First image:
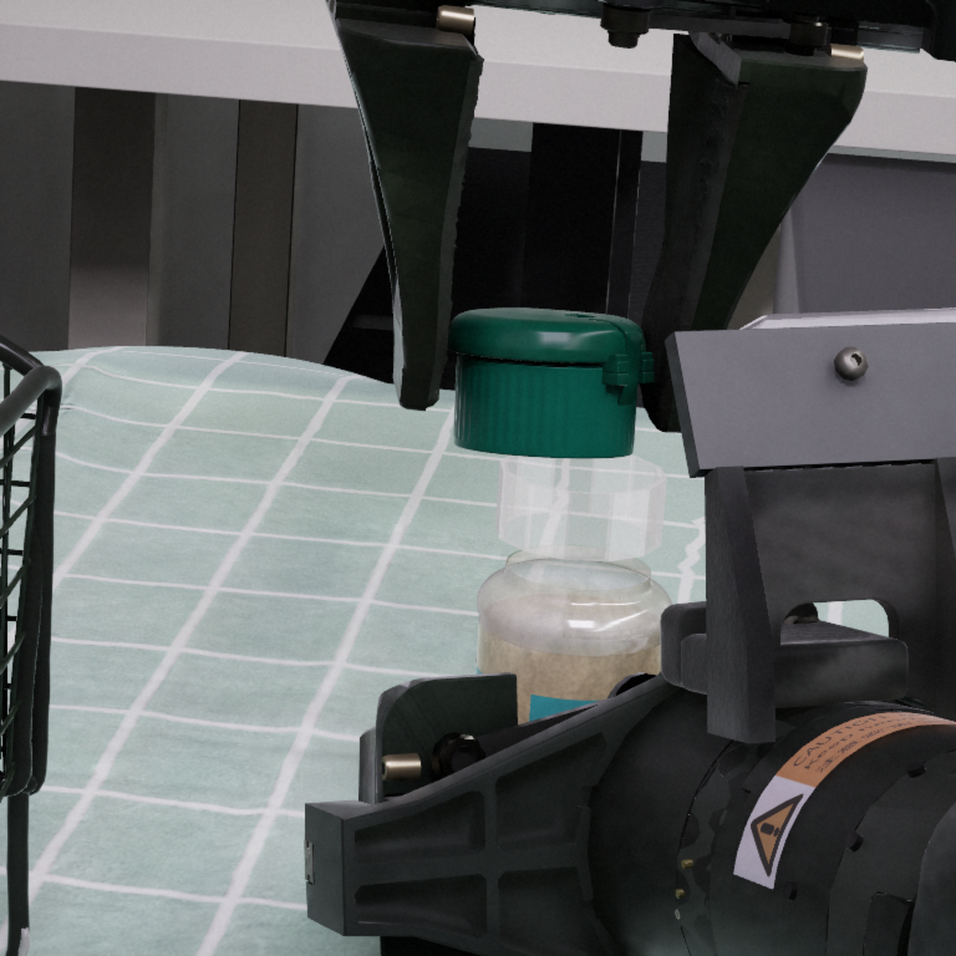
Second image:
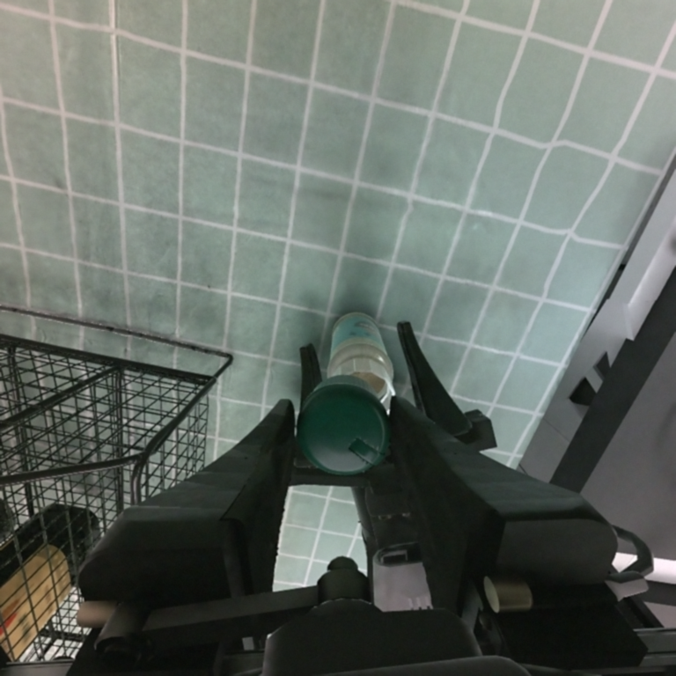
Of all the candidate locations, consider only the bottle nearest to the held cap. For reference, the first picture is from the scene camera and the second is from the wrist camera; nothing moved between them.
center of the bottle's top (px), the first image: x=582, y=469
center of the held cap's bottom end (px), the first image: x=543, y=449
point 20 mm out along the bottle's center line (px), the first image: x=590, y=365
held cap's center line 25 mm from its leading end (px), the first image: x=549, y=313
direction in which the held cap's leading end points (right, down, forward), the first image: [-0.05, 0.99, 0.11]
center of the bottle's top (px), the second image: x=361, y=399
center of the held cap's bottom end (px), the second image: x=344, y=409
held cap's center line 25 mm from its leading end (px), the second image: x=344, y=436
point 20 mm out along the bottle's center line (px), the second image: x=364, y=425
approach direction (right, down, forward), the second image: [0.03, -0.33, 0.95]
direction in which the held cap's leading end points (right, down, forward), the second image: [0.03, -0.15, 0.99]
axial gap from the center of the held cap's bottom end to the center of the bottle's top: 4.4 mm
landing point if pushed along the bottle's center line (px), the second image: x=344, y=403
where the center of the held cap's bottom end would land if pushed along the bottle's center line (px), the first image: x=541, y=472
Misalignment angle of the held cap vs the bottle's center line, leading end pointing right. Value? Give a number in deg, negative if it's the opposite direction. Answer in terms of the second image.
-1
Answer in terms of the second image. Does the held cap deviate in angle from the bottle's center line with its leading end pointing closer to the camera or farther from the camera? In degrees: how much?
farther, 10°
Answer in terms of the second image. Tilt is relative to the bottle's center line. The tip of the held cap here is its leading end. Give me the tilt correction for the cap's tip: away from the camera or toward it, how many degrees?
Toward the camera, 10°
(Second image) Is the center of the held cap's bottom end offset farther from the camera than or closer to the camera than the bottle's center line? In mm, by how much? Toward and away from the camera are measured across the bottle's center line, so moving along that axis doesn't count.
farther, 2.1 mm
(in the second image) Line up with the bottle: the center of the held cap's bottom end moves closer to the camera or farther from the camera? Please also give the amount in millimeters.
closer, 2.1 mm
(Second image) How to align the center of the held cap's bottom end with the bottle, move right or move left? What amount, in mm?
right, 8.2 mm
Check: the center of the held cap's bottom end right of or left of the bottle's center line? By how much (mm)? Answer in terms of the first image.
left, 7.6 mm
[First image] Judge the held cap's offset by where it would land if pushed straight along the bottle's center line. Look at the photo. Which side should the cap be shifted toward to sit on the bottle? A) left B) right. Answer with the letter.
B
